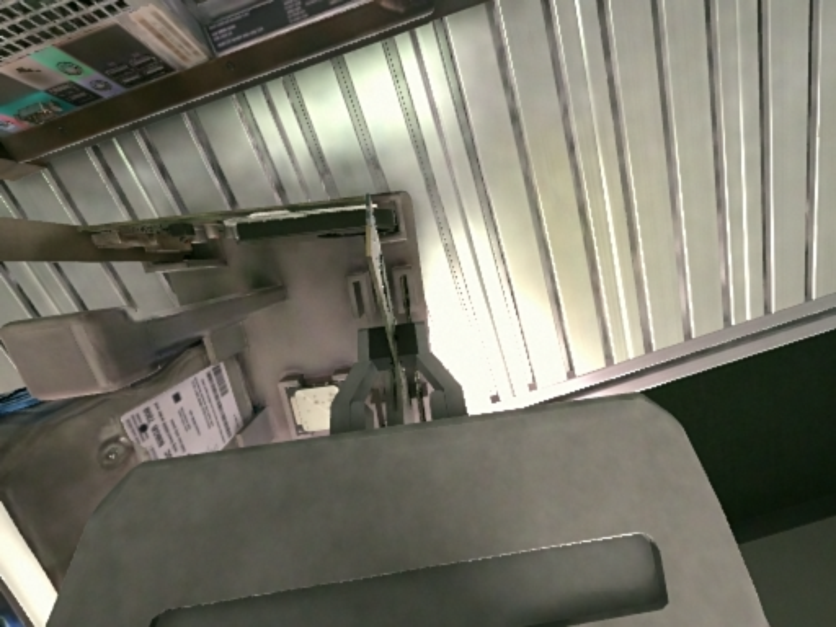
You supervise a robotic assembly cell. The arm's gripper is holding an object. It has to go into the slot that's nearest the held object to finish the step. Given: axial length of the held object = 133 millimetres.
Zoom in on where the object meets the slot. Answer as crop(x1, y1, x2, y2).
crop(290, 270, 500, 480)
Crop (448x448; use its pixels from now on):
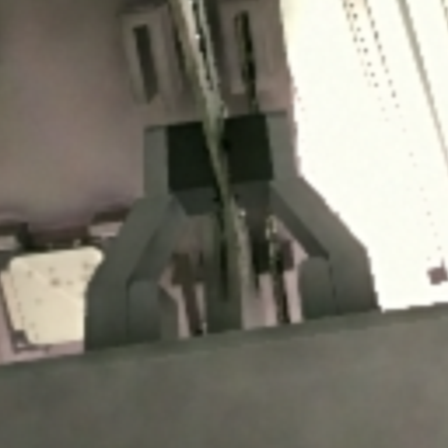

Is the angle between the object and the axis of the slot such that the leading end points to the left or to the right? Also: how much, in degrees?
0°

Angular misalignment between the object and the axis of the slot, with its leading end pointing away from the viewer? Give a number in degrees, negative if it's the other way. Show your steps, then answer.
Leading end at (243, 240)
50 mm back along its center line: (228, 172)
If it were straight, that would be at (220, 153)
The difference has a component of 19.7 px toward the viewer
At about 3.07 px/mm, that's 19.7 / 3.07 = 6.4 mm
Its rear end leans asin(6.4 / 50) = 7° that way, so its leading end points away from the viewer
So: 7

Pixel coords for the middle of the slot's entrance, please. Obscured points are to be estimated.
(220, 254)

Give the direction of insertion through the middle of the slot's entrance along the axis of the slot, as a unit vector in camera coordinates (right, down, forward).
[0.09, 0.66, 0.74]

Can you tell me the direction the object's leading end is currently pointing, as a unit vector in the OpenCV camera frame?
[0.04, 0.57, 0.82]

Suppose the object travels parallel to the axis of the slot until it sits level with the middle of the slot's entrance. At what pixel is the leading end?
(245, 247)

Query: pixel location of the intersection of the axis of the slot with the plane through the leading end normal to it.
(217, 247)
